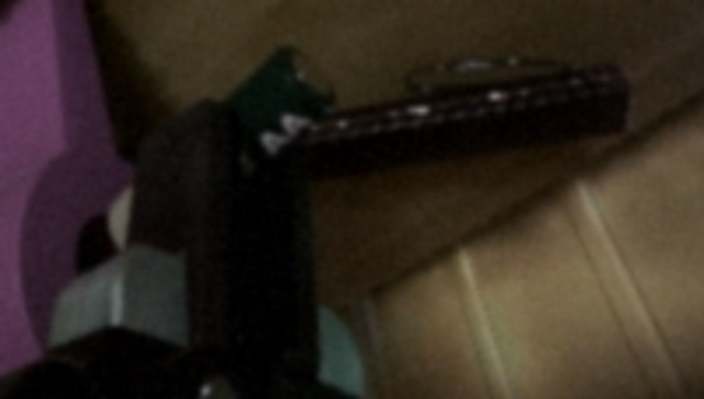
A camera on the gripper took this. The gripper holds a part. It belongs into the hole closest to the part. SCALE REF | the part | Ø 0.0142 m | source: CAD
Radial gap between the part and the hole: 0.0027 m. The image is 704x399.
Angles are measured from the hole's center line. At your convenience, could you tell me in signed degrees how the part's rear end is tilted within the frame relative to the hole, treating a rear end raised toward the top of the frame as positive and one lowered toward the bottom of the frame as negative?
+15°

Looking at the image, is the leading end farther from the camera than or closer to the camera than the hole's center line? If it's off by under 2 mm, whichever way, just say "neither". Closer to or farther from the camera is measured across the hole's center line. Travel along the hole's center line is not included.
neither

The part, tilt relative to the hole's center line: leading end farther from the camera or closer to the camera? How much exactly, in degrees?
4° farther

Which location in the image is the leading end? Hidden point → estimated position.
(131,235)

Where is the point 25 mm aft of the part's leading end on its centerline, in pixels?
(215,160)

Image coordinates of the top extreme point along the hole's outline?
(97,213)

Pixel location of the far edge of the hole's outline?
(141,252)

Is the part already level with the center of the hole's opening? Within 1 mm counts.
No

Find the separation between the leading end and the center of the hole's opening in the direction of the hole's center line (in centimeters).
0.56

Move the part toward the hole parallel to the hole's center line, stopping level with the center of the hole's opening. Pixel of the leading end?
(110,244)
